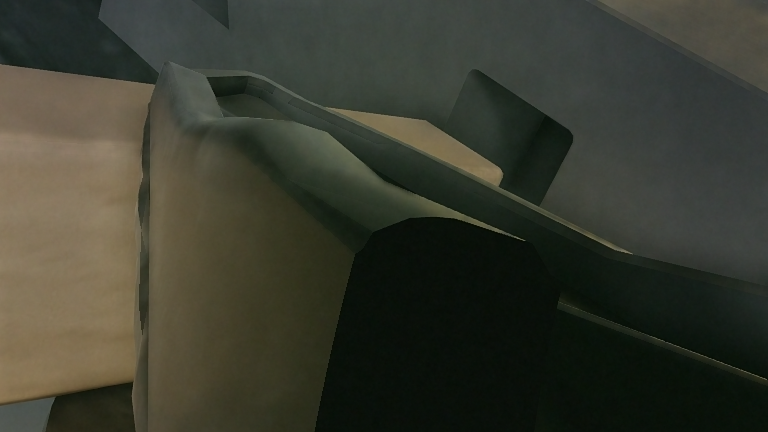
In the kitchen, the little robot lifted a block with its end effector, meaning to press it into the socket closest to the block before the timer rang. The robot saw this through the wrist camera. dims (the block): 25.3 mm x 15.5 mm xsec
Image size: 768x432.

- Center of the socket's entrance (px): (478, 190)
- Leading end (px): (428, 227)
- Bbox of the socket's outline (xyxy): [397, 65, 576, 310]
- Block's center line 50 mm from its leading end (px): (83, 233)
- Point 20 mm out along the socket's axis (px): (377, 207)
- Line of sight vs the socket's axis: 36°
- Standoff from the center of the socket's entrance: 4.1 mm
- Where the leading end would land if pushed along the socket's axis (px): (446, 223)
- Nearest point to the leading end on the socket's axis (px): (460, 193)
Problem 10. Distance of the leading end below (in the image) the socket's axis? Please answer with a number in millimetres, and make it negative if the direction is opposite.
3.6
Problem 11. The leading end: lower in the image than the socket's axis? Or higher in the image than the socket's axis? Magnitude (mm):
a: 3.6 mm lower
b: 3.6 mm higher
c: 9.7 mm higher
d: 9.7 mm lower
a
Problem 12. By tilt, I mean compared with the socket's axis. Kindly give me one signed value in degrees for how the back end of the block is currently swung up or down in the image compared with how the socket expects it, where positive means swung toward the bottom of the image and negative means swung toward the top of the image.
-7°
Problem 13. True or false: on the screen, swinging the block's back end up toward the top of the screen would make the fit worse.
True
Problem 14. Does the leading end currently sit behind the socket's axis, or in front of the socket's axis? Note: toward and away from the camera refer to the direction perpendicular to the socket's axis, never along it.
Behind
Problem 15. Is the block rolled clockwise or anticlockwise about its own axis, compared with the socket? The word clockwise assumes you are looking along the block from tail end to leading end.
Anticlockwise
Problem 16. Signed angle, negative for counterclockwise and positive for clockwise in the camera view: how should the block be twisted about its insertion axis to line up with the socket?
4°
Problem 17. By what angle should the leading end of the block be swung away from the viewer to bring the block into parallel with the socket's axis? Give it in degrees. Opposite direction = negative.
-2
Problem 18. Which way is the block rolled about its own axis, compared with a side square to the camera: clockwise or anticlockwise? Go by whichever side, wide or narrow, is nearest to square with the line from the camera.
Clockwise
